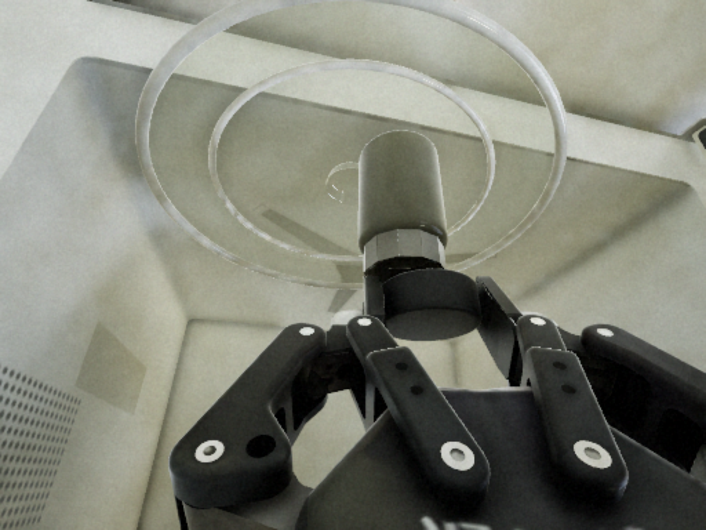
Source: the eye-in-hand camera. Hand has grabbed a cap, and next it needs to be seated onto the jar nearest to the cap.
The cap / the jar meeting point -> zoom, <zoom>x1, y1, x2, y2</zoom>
<zoom>330, 160, 580, 410</zoom>
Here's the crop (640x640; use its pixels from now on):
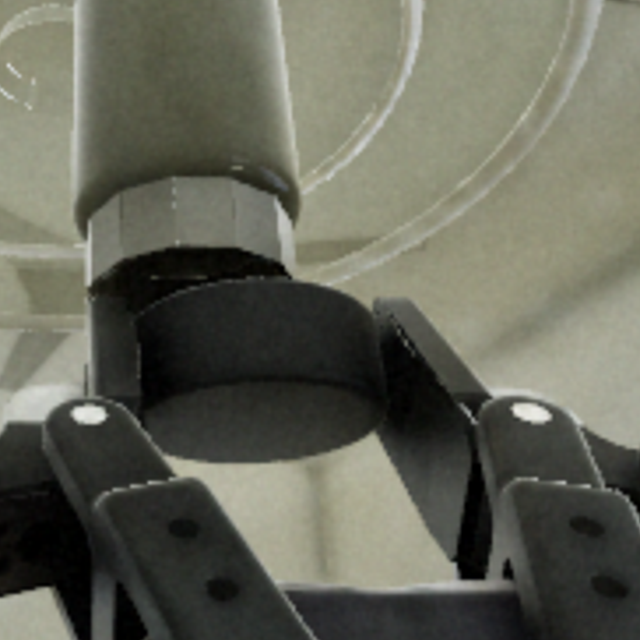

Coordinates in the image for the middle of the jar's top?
x=190, y=298

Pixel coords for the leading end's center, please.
x=246, y=332

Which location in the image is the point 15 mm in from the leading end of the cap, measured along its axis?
x=253, y=415

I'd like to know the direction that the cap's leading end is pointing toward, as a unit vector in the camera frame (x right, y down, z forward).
[0.01, -0.88, 0.48]

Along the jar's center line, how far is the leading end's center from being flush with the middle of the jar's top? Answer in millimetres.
6.3 mm

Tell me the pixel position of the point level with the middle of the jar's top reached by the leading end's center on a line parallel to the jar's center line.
x=243, y=299

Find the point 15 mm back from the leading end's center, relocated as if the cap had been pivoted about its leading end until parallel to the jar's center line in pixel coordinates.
x=253, y=414
